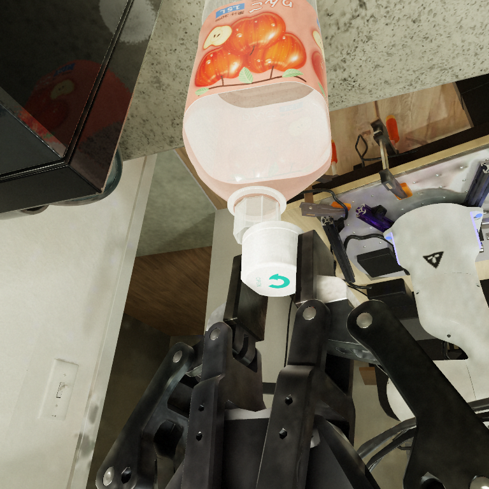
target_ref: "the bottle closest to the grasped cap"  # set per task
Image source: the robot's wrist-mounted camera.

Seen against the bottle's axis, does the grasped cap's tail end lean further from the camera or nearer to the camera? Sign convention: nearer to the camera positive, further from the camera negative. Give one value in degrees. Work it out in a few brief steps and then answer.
If it were straight, the grasped cap would be seen about 60° from end-on
It's seen about 53° from end-on
Its tail end leans 60 - 53 = 7° nearer to the camera, so its leading end points further from the camera
Answer: 7
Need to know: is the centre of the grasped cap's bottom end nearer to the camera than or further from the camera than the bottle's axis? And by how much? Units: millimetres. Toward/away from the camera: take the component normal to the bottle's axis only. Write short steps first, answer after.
Leading end at (274, 240), bottle at (257, 237)
Gap along the axis ≈ 8.1 mm
Pushed straight on, it lands at (274, 226)
Its miss has a component of 11.0 px nearer to the camera
Scale that way ≈ 1.03 px/mm
Offset = 11.0 / 1.03 = 10.7 mm
Answer: 10.7 mm nearer
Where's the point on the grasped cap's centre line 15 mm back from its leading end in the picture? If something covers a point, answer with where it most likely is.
(273, 266)
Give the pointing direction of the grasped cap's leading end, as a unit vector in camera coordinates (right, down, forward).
[0.06, -0.80, 0.59]
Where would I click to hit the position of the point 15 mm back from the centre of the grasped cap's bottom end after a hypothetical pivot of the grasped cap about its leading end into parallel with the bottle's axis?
(274, 268)
